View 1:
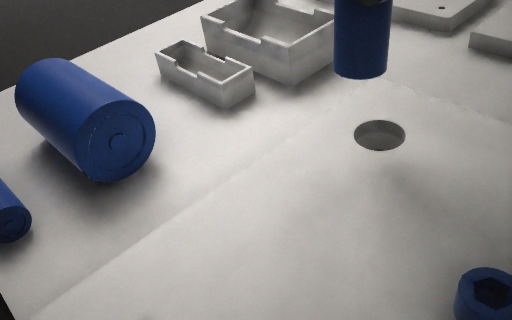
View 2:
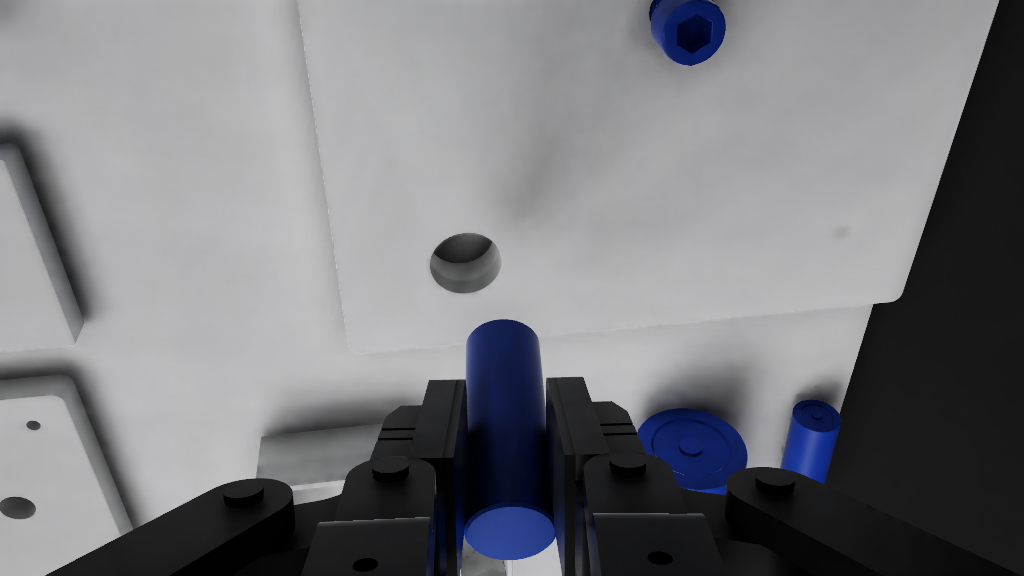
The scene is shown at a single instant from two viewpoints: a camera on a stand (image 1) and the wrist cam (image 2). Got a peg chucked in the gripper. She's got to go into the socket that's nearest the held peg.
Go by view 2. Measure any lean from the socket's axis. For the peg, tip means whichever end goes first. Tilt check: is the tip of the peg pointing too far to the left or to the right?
right
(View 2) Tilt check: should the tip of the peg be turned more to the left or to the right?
left
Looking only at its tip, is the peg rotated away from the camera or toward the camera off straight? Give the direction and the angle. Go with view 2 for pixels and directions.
Toward the camera, 2°
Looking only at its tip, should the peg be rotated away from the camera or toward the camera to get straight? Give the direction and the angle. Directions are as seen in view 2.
Away from the camera, 2°
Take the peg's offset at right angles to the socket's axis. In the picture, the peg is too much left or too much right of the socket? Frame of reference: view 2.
Too much right
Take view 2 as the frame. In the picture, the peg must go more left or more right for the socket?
More left
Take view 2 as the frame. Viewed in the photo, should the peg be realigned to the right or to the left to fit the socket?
Left
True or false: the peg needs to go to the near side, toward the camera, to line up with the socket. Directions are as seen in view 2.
True
